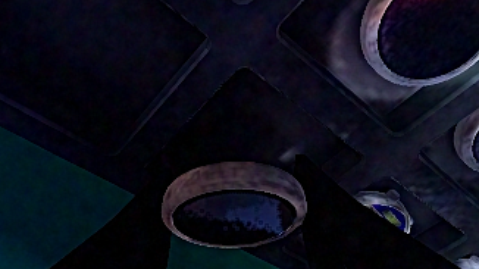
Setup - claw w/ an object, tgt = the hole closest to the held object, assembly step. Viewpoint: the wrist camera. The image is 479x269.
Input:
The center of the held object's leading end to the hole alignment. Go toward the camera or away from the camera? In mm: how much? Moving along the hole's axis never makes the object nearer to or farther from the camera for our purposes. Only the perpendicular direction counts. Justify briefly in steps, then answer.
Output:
Leading end at [234, 196], hole at [254, 166]
Gap along the axis ≈ 17.4 mm
Pushed straight in, it lands at [233, 158]
Its miss has a component of 9.5 px toward the camera
Scale that way ≈ 1.95 px/mm
Offset = 9.5 / 1.95 = 4.9 mm
Answer: 4.9 mm away

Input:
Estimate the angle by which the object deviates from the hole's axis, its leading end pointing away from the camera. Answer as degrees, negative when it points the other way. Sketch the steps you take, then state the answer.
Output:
If it were straight, the object would be seen about 50° from end-on
It's seen about 63° from end-on
Its tail end leans 63 - 50 = 13° away from the camera, so its leading end points toward the camera
Answer: -13
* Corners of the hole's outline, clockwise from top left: [243, 63], [369, 160], [262, 239], [138, 173]
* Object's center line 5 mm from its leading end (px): [234, 211]
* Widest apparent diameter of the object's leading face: 136 px
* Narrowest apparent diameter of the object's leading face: 68 px
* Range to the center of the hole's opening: 12.2 cm
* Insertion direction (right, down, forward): [-0.03, -0.45, 0.89]
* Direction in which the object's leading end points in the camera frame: [-0.04, -0.64, 0.77]
